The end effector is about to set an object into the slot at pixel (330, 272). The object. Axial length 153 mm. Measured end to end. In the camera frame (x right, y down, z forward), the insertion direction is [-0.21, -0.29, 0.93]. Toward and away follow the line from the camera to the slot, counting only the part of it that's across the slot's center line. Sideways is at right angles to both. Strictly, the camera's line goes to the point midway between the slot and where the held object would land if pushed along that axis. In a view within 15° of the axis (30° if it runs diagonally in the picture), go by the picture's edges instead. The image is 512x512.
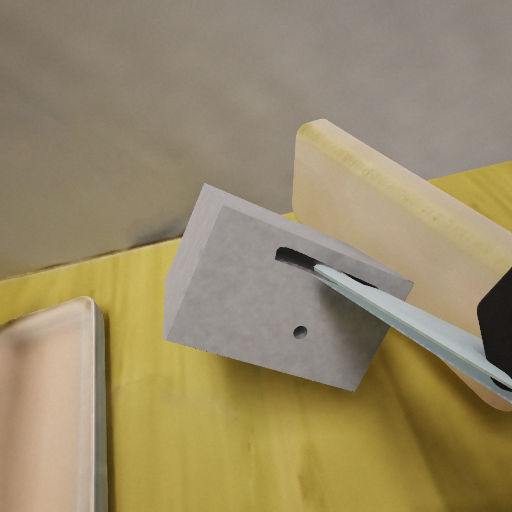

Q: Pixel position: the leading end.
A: (362, 287)
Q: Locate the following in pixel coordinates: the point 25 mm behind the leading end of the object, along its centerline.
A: (408, 311)
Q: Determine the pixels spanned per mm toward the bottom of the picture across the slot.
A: 2.8
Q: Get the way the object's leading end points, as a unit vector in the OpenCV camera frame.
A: [-0.25, -0.20, 0.95]
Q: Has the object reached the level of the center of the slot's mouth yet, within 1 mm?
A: No
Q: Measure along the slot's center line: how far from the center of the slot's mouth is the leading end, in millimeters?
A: 5.2 mm
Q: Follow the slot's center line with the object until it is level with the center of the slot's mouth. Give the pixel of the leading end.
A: (356, 282)
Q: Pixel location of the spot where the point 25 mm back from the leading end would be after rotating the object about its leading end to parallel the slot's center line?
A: (404, 319)
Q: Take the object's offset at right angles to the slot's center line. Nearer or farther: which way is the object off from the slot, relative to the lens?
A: Farther
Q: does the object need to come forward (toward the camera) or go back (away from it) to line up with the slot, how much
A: forward, 10.8 mm
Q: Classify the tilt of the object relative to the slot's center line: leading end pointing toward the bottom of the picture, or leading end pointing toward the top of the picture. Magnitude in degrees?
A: 5° down
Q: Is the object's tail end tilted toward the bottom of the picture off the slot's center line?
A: No
